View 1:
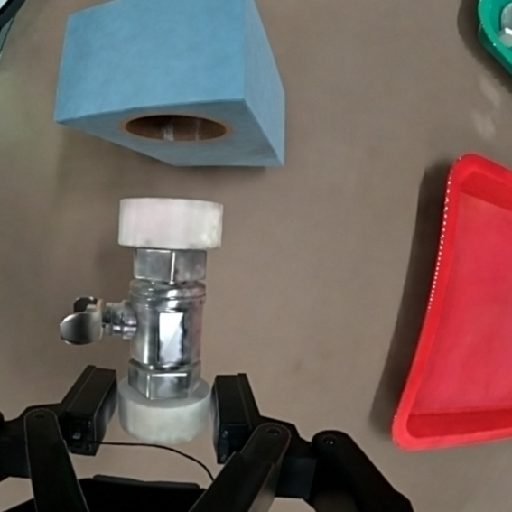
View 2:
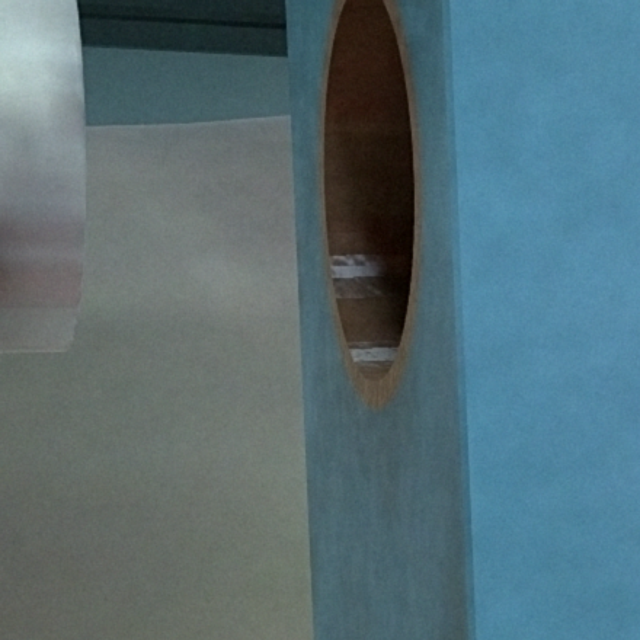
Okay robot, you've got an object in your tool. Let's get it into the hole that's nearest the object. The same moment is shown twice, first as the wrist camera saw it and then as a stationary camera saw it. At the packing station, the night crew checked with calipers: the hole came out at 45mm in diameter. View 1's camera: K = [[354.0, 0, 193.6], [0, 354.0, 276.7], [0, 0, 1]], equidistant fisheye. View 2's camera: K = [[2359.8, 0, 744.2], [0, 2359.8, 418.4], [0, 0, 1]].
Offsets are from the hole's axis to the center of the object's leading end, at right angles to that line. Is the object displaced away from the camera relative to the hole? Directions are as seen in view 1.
No
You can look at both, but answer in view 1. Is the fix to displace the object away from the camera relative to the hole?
Yes
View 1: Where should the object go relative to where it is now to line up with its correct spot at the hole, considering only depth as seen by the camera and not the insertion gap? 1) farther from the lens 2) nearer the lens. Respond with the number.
1
